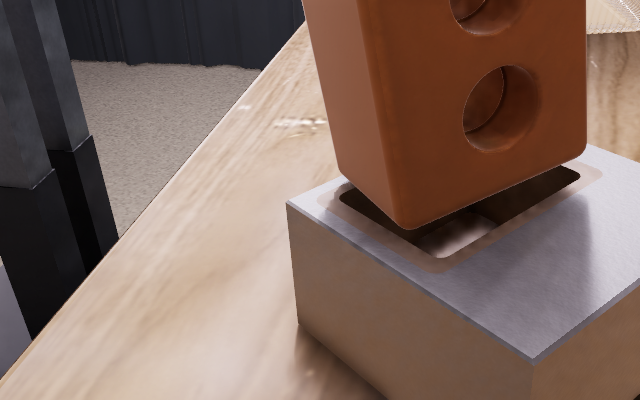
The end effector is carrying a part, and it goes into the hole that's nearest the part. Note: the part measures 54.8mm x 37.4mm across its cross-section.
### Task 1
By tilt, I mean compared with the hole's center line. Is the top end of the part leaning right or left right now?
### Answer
Left
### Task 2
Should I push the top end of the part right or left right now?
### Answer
Right
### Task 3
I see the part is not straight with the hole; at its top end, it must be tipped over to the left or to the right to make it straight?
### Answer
It must be tipped to the right.
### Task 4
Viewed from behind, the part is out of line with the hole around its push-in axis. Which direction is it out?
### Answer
Clockwise
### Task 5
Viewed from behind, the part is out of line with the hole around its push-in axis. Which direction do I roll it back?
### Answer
Counterclockwise
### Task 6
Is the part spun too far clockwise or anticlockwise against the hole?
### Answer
clockwise
